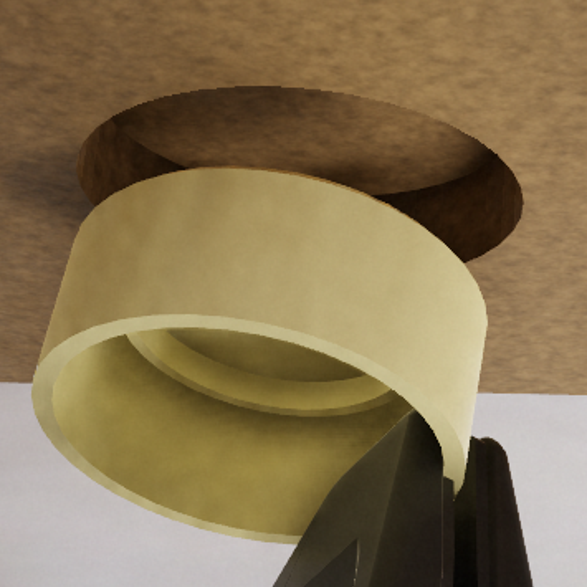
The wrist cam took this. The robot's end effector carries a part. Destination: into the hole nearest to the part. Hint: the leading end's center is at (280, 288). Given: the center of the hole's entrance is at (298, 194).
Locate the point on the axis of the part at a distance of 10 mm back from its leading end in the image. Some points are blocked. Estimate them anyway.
(254, 403)
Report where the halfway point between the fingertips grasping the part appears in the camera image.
(418, 467)
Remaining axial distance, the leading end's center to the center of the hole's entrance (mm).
6 mm
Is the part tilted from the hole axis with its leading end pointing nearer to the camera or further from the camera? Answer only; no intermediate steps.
Further
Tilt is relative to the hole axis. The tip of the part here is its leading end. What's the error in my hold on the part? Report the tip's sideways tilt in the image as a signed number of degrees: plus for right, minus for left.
6°
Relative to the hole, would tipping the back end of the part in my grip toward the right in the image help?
Yes
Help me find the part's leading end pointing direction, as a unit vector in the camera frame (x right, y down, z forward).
[0.18, -0.80, 0.57]
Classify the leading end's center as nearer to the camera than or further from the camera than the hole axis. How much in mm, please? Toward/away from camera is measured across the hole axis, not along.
Further, 3 mm
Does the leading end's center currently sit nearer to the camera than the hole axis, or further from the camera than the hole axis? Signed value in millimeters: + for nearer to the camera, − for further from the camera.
-3
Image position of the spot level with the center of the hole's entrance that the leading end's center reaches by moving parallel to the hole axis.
(287, 212)
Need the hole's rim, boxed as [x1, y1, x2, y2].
[77, 86, 522, 283]
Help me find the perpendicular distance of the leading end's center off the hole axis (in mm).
3 mm
